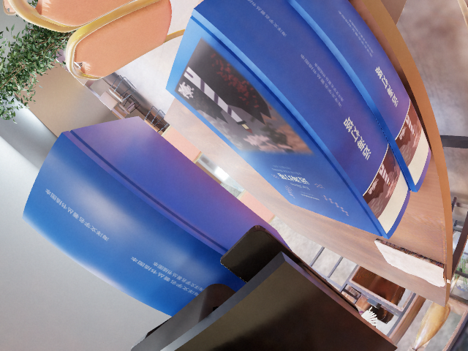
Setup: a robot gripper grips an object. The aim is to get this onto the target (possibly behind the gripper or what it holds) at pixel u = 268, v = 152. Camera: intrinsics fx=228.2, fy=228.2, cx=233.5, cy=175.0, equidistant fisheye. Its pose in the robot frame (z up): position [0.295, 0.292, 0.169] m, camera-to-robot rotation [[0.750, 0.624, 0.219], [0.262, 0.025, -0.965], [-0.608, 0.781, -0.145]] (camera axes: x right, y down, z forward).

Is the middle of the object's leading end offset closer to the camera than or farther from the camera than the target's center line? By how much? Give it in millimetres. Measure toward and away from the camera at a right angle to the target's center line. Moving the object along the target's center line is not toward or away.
Can't tell exactly from this view: probably between 13 mm closer and 1 mm closer. I'd look again from closer, or from another side.
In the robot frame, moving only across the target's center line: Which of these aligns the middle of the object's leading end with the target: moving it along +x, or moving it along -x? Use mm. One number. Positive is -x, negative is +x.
0
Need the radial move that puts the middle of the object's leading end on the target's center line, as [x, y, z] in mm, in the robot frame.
[0.1, -7.2, 0.0]
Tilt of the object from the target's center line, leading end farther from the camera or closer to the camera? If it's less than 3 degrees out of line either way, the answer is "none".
Closer
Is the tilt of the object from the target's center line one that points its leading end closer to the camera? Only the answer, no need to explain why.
Yes
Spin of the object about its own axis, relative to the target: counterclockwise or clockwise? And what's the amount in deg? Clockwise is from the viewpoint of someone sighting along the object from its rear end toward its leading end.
0 degrees
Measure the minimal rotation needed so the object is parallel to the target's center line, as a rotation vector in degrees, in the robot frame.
[-13, 2, 0]
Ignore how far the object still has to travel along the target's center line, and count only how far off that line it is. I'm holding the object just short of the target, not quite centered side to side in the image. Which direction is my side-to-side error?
Rightward.
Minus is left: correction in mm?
-2 mm
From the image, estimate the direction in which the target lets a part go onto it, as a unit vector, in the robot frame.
[0.00, 0.00, -1.00]
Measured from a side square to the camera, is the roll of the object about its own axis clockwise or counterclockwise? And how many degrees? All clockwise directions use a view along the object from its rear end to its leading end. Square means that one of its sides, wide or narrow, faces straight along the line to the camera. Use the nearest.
Clockwise, 25 degrees
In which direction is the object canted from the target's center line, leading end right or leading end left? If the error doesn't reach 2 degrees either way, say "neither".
Right
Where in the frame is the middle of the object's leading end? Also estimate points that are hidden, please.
(227, 210)
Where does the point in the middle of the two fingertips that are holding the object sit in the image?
(239, 273)
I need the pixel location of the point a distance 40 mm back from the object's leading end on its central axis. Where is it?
(194, 244)
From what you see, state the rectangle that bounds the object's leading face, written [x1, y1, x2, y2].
[61, 116, 343, 319]
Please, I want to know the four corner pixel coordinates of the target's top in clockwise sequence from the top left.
(192, 7), (389, 239), (290, 203), (164, 88)
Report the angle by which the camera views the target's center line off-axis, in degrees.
72 degrees
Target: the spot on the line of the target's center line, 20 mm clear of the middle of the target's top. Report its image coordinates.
(254, 171)
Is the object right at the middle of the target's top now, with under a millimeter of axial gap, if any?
No
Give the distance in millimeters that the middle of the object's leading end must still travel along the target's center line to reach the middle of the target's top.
59 mm
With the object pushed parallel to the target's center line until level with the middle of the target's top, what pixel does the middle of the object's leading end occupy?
(271, 152)
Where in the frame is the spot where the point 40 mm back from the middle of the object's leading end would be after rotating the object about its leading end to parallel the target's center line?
(196, 250)
